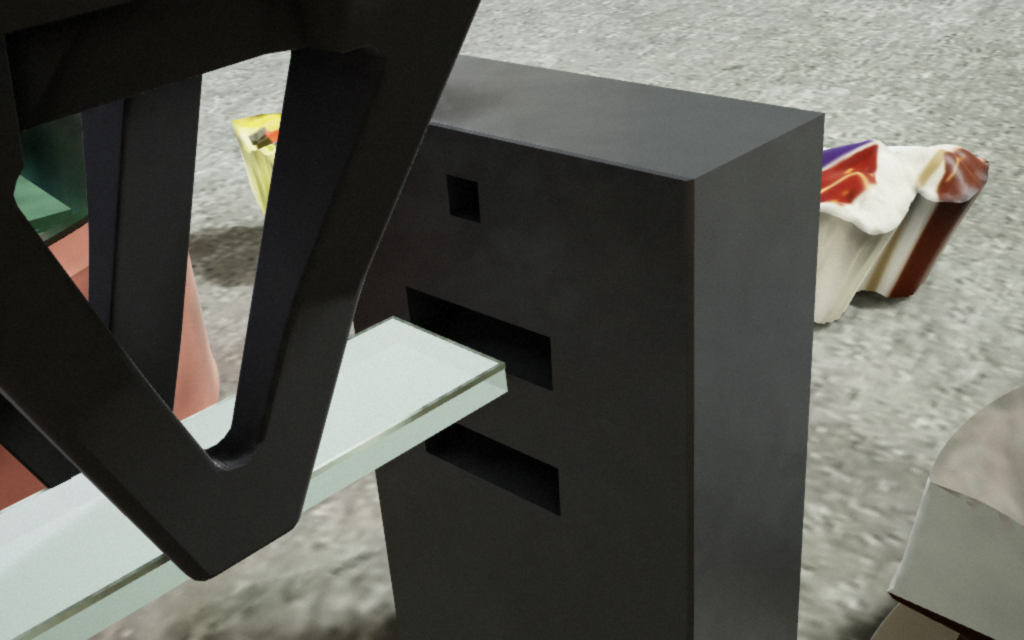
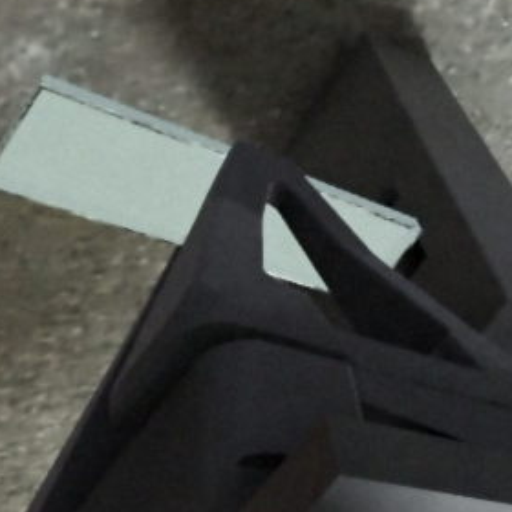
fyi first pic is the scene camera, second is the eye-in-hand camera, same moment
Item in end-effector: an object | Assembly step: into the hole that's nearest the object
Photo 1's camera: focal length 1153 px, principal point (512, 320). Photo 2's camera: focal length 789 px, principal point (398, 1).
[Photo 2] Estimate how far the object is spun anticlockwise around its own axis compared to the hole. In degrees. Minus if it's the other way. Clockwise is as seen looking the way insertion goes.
1.1
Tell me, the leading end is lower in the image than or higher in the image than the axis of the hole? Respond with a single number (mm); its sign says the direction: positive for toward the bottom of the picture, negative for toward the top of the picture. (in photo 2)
-6
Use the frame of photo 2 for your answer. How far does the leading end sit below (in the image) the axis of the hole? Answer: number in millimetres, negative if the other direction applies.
-6
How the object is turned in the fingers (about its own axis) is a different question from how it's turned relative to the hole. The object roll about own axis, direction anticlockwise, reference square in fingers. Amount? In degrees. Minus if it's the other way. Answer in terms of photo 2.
2.2
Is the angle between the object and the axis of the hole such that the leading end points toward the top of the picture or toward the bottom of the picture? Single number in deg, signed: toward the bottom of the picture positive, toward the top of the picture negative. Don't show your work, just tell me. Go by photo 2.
4.0
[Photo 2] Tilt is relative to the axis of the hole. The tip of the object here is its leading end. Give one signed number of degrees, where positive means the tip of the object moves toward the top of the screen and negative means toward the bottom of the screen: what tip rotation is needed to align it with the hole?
4.0
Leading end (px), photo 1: (448, 351)
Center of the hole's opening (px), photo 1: (476, 336)
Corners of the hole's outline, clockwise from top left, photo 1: (405, 286), (550, 337), (553, 391), (411, 335)
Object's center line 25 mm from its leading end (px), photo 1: (309, 426)
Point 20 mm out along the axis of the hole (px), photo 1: (371, 393)
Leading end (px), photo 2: (390, 261)
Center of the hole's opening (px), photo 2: (389, 285)
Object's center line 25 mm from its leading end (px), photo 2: (310, 233)
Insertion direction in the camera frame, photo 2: [0.78, 0.36, 0.51]
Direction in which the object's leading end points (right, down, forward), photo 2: [0.76, 0.43, 0.49]
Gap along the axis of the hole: 2 mm
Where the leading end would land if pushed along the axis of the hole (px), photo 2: (395, 262)
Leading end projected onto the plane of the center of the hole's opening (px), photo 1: (456, 347)
